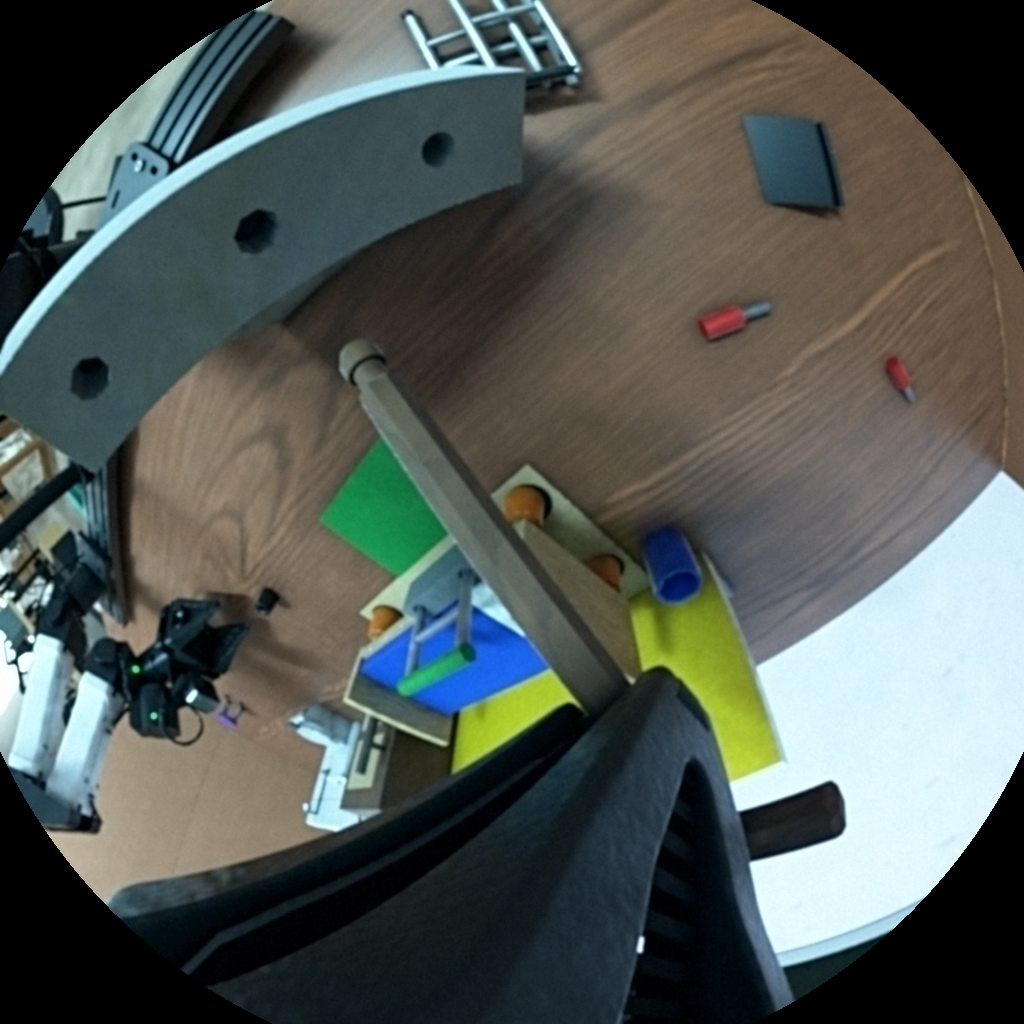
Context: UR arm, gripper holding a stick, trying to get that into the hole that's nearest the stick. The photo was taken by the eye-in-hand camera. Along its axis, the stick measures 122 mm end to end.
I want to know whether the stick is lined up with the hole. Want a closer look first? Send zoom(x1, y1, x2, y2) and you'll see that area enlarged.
zoom(120, 190, 500, 570)
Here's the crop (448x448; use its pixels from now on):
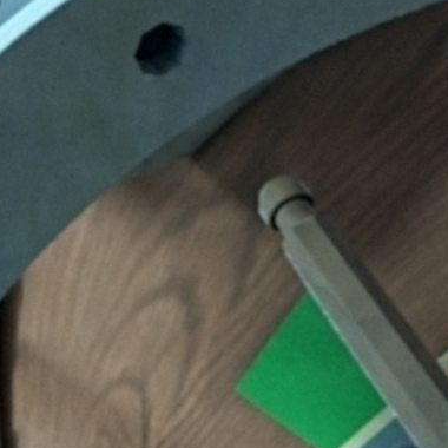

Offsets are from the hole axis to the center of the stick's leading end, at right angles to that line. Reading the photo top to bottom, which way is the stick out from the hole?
Toward the bottom

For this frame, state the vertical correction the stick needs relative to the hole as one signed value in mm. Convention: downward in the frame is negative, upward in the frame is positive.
+6.3 mm

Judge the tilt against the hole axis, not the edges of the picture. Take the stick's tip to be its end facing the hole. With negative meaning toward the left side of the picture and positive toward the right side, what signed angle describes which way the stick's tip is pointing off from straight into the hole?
+6°

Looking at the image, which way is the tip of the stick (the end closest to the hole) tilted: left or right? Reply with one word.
right

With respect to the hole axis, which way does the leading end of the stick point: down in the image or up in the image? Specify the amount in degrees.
6° up

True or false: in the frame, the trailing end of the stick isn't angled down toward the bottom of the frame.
False
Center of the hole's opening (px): [162, 49]
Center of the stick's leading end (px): [276, 189]
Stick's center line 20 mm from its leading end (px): [336, 278]
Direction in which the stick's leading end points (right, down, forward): [-0.60, -0.79, 0.14]
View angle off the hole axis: 21°
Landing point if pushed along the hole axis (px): [162, 74]
